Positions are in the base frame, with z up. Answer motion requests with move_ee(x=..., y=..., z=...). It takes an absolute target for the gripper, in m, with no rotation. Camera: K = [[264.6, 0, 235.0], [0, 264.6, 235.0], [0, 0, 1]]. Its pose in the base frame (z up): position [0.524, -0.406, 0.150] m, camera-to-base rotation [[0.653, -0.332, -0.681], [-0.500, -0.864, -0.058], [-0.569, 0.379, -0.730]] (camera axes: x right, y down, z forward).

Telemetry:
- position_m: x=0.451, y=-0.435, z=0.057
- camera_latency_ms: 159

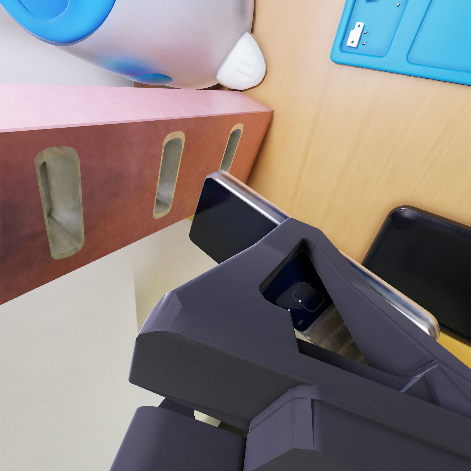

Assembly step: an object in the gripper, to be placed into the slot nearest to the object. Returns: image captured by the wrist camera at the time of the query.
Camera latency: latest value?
159 ms

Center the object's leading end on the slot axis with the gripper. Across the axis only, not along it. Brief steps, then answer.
Now at x=0.451, y=-0.435, z=0.057
Move by x=-0.001, y=-0.001, z=-0.002
x: 0.451 - 0.001 = 0.450
y: -0.435 - 0.001 = -0.436
z: 0.057 - 0.002 = 0.055
Answer: move_ee(x=0.450, y=-0.436, z=0.055)

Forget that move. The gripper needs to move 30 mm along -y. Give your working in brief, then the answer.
Now at x=0.451, y=-0.435, z=0.057
Move by x=0.000, y=-0.030, z=0.000
x: 0.451 + 0.000 = 0.451
y: -0.435 - 0.030 = -0.465
z: 0.057 + 0.000 = 0.057
Answer: move_ee(x=0.451, y=-0.465, z=0.057)
